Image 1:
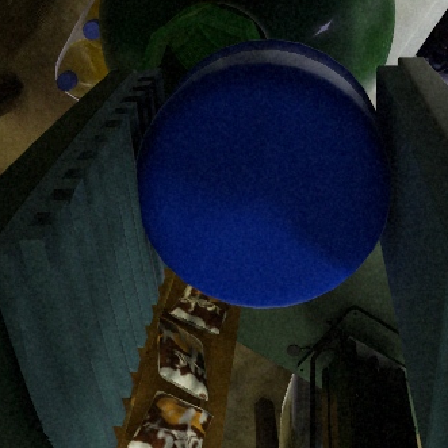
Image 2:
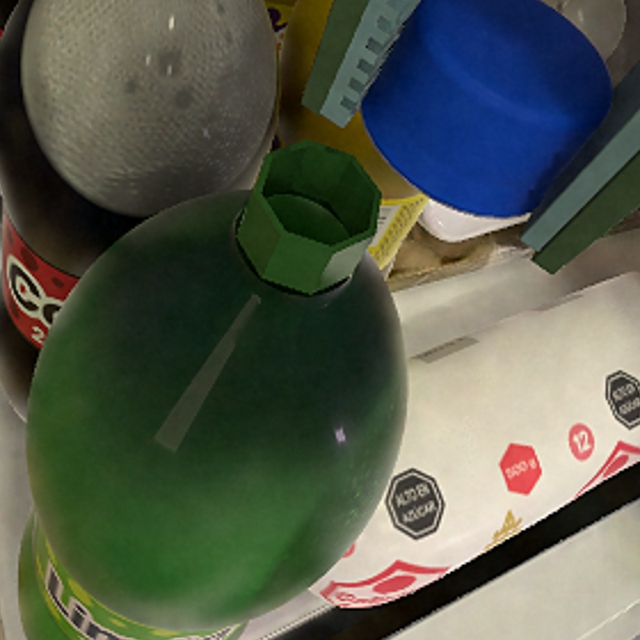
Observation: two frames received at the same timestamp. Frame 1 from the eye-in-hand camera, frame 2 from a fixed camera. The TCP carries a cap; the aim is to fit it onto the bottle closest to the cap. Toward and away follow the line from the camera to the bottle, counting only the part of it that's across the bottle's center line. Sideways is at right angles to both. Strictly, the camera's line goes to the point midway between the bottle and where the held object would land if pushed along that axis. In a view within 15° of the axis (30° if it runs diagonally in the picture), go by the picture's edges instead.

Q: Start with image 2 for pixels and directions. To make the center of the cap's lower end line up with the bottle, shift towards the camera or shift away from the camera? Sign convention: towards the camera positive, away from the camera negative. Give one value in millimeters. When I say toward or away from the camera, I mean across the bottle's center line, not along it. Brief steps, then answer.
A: Image 2: leading end at [458, 131], bottle at [319, 193]
Image 1: leading end at [268, 153], bottle at [199, 79]
Let g be the gap along the axis, d the offset away from image 2's camera, and s the offset to the right in image 2
s ≈ 14.9 mm
In image 2 it looks 17.3 mm out along the axis: 0.63 g + 0.77 d - 0.06 s = 17.3
In image 1 it looks 2.6 mm out along the axis: 0.29 g - 0.67 d - 0.69 s = 2.6
Solving: g = 34.3 mm, d = -4.4 mm
=> -4.4
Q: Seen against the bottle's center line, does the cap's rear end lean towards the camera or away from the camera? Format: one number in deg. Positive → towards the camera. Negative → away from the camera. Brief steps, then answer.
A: Leading end at [458, 131]
10 mm back along its center line: [490, 84]
If it were straight, that would be at [486, 86]
The difference has a component of 3.4 px away from the camera
At about 4.46 px/mm, that's 3.4 / 4.46 = 0.8 mm
Its rear end leans asin(0.8 / 10) = 5° that way, so its leading end points towards the camera
=> -5
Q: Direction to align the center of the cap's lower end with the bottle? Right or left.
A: Left
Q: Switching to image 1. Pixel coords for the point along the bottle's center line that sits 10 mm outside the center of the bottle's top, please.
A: [190, 92]
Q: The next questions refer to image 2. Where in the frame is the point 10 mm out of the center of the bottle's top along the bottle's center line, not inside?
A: [335, 161]
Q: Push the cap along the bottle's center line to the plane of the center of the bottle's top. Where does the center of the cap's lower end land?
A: [381, 252]
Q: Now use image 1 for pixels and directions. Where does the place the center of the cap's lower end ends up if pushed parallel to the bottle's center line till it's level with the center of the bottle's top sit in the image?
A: [280, 91]
